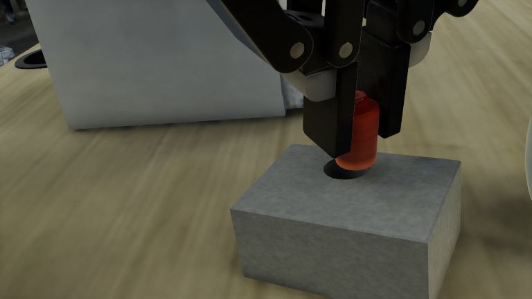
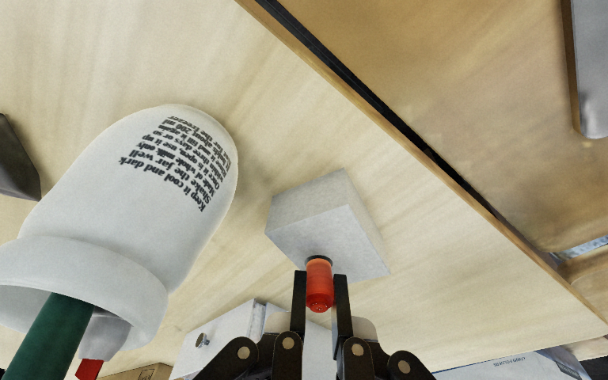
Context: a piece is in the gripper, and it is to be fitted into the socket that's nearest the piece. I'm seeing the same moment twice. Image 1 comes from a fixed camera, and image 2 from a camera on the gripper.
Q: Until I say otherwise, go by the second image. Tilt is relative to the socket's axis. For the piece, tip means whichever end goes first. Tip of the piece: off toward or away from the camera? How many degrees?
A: Away, 4°
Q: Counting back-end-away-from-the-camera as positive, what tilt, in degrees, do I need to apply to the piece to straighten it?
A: 4 degrees
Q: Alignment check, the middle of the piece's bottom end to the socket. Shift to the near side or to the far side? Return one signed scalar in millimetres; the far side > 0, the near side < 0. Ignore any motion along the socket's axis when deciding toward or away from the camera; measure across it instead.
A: 6
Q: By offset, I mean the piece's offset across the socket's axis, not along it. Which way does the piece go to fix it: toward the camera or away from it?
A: Away from the camera, 6 mm.
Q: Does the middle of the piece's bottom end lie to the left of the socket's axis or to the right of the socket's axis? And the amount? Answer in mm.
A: 0 mm
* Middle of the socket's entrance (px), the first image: [347, 167]
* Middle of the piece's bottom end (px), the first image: [355, 159]
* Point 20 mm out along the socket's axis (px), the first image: [342, 122]
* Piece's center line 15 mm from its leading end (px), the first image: [354, 126]
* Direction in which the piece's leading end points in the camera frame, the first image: [0.12, 0.85, 0.50]
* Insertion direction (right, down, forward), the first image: [0.15, 0.88, 0.45]
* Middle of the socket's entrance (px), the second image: [318, 263]
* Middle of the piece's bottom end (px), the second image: [318, 265]
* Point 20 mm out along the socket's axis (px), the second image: [318, 292]
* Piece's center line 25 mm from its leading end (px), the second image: [318, 303]
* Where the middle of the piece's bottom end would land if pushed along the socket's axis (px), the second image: [318, 258]
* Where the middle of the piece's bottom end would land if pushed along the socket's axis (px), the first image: [356, 172]
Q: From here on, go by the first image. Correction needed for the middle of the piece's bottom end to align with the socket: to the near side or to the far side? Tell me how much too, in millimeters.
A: Far side, 5 mm
